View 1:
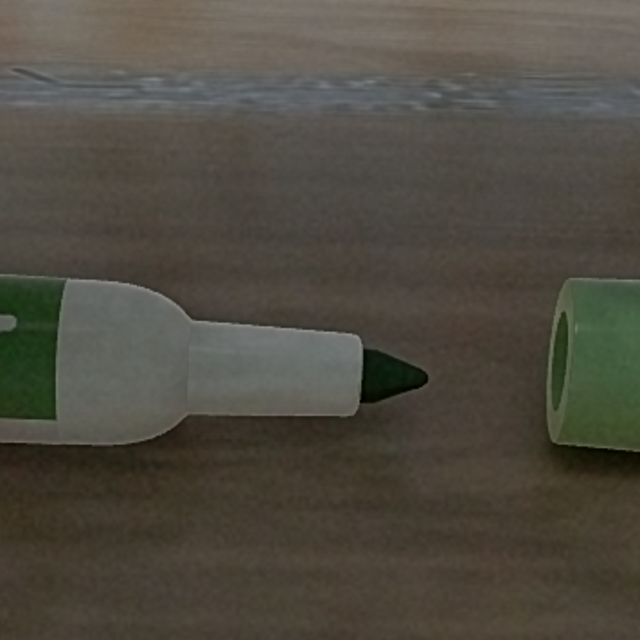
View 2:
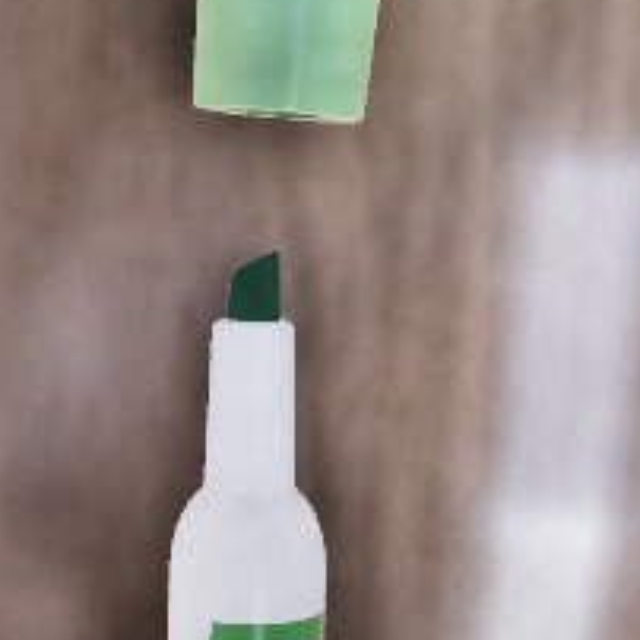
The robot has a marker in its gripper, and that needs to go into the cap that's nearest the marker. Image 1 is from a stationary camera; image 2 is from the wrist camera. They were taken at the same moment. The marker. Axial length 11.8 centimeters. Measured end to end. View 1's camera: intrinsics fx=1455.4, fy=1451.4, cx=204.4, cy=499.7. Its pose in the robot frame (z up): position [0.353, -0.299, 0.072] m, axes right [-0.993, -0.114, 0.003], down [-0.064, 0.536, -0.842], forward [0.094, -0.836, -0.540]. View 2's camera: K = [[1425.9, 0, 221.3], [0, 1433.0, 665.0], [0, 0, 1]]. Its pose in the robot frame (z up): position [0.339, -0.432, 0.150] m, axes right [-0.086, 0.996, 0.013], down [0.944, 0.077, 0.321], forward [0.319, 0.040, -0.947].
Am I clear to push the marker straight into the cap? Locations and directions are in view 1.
No. Tilt the marker's tail end 4° to the far side, pivoting on its leading end. Move the marker 2.4 mm toward the top of the picture and 1.2 mm to the near side. Then guide it straight in.
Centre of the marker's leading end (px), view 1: (427,378)
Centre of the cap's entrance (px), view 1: (559,361)
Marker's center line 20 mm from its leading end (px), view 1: (220,369)
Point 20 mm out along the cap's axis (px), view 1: (348,348)
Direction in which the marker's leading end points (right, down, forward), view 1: [1.00, 0.05, -0.02]
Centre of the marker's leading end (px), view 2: (263,251)
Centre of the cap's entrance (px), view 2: (277,113)
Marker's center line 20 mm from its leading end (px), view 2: (258,458)
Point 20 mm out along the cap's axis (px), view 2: (257,336)
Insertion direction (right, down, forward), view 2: [0.09, -0.95, -0.31]
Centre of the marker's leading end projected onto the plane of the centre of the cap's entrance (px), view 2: (276,115)
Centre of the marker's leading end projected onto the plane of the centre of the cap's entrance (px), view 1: (555,386)
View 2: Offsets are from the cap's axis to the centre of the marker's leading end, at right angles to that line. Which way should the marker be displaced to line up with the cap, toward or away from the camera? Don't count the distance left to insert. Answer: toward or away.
toward
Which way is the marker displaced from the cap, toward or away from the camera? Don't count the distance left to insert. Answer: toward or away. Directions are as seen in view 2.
away
